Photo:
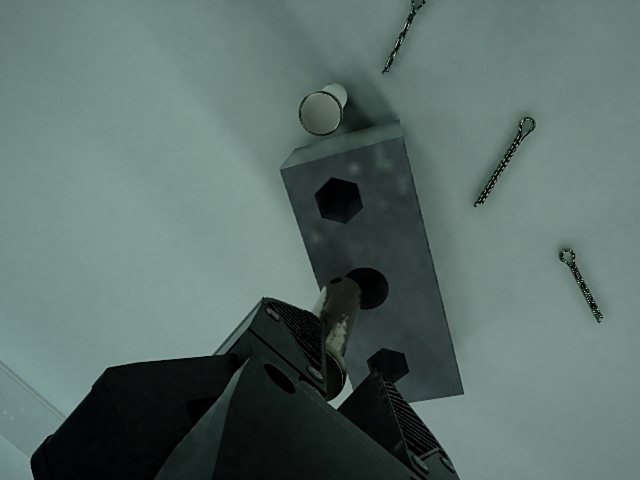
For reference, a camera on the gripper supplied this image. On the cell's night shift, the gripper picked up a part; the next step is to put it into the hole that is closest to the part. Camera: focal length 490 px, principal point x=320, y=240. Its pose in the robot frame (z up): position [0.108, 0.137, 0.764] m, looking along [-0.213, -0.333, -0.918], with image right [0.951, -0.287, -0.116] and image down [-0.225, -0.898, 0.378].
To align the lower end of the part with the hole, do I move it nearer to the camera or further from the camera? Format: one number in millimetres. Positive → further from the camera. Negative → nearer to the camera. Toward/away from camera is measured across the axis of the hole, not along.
3
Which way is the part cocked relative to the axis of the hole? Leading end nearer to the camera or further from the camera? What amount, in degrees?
further, 1°
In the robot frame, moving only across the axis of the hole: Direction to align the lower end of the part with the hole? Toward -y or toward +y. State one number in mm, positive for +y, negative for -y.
-7
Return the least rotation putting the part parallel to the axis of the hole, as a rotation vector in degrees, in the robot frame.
[4, 6, 0]
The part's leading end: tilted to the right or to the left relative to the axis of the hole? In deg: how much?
right, 7°
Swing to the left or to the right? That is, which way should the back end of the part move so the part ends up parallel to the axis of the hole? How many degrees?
right, 7°
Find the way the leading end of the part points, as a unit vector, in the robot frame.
[0.10, -0.06, -0.99]
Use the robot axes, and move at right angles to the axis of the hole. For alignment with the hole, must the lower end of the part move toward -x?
no
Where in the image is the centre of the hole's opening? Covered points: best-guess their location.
x=364, y=288
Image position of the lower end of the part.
x=342, y=294
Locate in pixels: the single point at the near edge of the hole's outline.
x=367, y=267
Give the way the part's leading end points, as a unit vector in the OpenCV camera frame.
[0.23, -0.34, 0.91]
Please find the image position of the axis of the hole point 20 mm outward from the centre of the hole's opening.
x=363, y=309
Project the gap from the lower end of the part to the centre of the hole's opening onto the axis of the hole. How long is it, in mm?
14 mm
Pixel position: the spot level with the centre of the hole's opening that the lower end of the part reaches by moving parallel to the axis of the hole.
x=344, y=281
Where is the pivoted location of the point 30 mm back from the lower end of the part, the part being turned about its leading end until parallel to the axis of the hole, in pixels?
x=337, y=329
